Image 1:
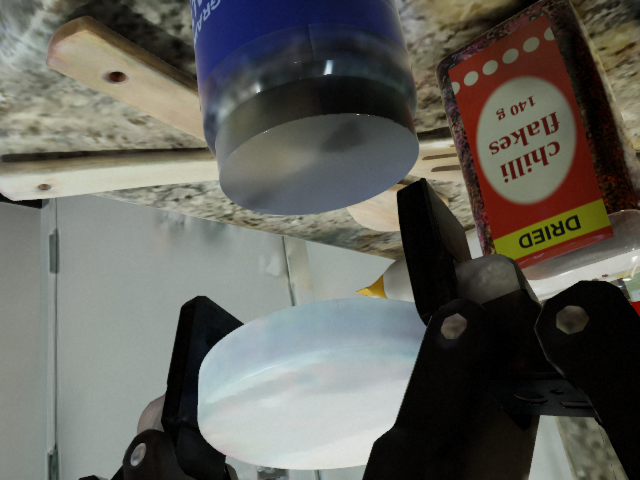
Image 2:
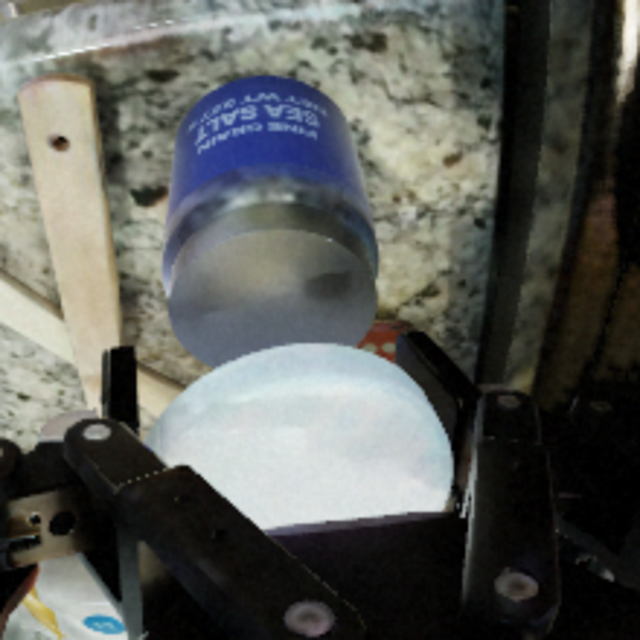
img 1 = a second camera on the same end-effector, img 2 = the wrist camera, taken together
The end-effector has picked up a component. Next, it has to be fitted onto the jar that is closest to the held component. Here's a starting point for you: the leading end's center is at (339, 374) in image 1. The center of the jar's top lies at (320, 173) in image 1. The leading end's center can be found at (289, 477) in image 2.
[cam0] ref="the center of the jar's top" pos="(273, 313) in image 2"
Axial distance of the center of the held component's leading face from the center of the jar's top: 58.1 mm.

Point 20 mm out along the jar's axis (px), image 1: (332, 237)
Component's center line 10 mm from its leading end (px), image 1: (343, 414)
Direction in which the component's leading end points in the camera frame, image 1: [-0.08, -0.77, 0.64]
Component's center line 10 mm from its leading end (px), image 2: (299, 509)
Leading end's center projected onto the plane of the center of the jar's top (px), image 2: (277, 288)
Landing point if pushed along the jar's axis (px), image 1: (302, 162)
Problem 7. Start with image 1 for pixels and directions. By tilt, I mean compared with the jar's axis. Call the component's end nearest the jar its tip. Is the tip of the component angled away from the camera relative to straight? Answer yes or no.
yes
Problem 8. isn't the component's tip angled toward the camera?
no
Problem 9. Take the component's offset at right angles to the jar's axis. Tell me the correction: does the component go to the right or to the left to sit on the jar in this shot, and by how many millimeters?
To the right, 4.5 millimeters
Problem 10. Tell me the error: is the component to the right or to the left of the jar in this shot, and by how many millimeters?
To the left, 4.5 millimeters
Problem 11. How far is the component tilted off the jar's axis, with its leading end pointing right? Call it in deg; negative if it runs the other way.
3
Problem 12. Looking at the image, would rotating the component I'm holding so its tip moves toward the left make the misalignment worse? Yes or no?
No
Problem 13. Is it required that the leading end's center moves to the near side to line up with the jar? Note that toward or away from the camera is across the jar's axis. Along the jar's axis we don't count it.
No
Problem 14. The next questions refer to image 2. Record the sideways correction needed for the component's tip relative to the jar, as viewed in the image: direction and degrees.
Right, 9°
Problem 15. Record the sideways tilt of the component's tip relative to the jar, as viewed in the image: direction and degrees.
Left, 9°
